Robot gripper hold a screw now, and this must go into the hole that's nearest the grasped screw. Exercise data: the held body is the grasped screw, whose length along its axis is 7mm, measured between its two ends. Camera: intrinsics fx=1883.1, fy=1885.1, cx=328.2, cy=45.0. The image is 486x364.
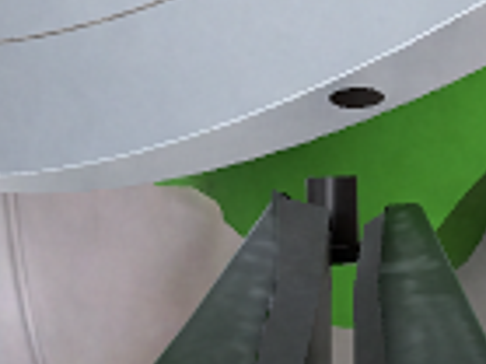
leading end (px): (331, 176)
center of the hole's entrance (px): (357, 98)
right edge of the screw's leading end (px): (357, 175)
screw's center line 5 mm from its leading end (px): (333, 238)
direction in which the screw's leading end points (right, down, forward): [-0.03, -1.00, 0.06]
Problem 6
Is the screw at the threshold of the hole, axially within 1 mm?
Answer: no
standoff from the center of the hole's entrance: 5 mm
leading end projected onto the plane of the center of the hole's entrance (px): (330, 122)
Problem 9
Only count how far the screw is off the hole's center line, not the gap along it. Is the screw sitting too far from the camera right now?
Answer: Yes
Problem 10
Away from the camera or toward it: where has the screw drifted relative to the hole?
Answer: Away from it
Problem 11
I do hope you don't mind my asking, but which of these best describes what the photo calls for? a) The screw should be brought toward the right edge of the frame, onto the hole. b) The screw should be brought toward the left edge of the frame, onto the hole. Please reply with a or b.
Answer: a
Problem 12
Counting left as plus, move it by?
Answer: -2 mm
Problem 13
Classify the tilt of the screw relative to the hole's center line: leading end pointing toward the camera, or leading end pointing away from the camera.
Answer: toward
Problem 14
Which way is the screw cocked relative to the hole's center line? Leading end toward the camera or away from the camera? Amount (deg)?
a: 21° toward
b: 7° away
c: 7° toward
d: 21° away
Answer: a
